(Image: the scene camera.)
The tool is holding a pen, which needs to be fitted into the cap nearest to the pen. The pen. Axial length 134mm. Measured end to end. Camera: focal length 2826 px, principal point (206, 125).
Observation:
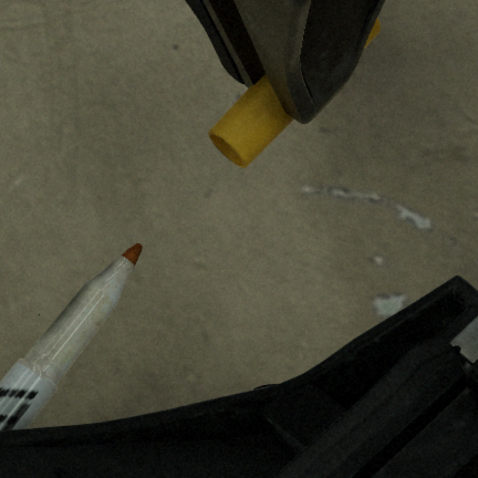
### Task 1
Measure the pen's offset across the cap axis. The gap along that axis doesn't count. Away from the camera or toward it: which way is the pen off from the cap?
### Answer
toward
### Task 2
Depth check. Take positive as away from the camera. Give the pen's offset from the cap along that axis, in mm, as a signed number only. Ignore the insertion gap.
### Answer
-2.6
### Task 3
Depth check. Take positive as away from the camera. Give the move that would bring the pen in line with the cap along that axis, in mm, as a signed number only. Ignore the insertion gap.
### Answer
+2.6
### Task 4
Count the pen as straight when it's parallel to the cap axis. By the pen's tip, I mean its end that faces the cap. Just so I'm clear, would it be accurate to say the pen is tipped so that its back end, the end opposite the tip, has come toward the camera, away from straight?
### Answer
Yes
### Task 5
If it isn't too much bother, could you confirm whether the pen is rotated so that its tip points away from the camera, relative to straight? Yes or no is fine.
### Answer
Yes
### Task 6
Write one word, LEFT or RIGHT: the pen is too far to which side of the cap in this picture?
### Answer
RIGHT
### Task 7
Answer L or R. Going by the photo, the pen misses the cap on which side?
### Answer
R
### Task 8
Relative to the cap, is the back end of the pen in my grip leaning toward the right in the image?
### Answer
Yes
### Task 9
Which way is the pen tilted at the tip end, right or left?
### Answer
Left
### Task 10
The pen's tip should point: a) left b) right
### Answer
b
